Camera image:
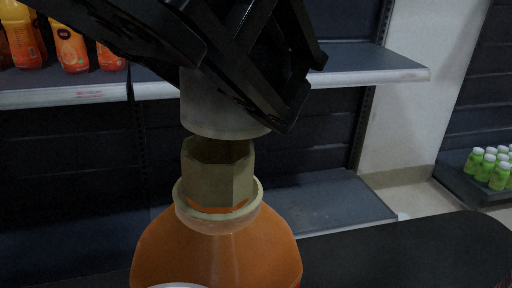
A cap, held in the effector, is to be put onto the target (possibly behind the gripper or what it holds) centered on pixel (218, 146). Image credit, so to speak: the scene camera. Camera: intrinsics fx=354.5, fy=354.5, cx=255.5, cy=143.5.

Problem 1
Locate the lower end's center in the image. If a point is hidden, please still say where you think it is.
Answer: x=228, y=120

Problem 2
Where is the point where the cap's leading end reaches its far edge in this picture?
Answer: x=227, y=103

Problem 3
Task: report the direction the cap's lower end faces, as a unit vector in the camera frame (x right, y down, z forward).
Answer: [-0.07, 0.89, 0.45]

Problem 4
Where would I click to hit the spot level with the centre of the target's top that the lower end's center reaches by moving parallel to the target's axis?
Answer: x=228, y=141

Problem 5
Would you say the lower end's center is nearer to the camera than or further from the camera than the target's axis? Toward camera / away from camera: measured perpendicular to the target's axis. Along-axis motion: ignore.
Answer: Further

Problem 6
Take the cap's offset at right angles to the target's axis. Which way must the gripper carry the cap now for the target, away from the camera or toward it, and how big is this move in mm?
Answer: Toward the camera, 3.8 mm.

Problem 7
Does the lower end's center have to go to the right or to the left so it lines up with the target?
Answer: Left

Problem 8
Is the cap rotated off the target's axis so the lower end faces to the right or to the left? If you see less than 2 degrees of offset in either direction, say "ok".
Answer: ok

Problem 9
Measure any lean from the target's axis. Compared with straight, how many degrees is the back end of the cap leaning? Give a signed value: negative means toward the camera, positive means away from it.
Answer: +3°

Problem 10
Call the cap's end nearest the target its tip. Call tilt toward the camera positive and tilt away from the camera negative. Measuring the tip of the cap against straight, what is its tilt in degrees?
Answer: +3°
